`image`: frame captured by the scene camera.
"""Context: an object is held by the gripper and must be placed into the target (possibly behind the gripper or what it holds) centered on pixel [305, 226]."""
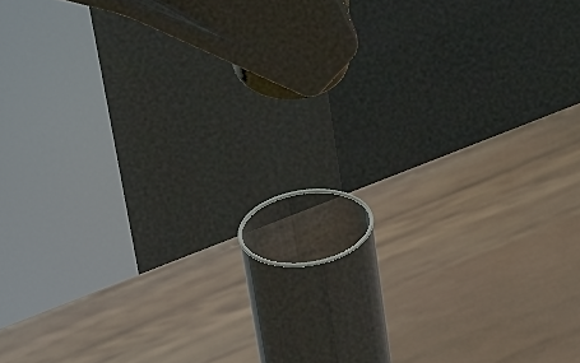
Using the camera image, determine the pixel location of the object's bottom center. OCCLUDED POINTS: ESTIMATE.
(290, 61)
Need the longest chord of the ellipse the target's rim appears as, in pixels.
129
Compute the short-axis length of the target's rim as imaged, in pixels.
70
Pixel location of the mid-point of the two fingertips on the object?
(359, 12)
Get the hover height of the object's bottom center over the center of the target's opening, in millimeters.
25.8
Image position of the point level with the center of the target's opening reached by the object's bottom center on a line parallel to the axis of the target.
(314, 219)
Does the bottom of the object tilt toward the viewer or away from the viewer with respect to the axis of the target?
Away
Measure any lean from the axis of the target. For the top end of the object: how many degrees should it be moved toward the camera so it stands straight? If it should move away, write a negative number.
-13.2°
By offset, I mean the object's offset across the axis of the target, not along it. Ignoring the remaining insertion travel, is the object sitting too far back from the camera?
Yes.
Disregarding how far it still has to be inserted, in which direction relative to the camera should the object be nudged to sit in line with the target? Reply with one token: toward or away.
toward
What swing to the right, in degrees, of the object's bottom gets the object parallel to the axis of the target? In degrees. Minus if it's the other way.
5.4
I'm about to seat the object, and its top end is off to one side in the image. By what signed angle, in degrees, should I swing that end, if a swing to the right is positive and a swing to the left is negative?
-5.4°
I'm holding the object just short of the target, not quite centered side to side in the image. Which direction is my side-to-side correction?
Leftward.
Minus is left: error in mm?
1.4 mm
